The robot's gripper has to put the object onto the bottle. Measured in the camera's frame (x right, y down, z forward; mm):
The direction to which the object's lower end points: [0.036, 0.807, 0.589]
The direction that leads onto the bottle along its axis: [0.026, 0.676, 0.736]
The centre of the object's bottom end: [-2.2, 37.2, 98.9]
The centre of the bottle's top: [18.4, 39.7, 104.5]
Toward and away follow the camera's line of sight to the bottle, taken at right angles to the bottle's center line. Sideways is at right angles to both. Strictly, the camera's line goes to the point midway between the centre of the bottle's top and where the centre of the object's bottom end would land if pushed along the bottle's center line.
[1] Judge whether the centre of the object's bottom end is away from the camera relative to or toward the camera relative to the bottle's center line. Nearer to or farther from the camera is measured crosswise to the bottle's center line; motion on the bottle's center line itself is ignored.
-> toward

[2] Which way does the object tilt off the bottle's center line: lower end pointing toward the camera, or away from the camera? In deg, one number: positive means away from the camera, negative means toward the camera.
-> -11.1

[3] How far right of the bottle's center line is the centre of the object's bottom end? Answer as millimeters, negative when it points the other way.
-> -20

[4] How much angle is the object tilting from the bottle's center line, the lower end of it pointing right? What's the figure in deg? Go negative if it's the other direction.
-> 2.1
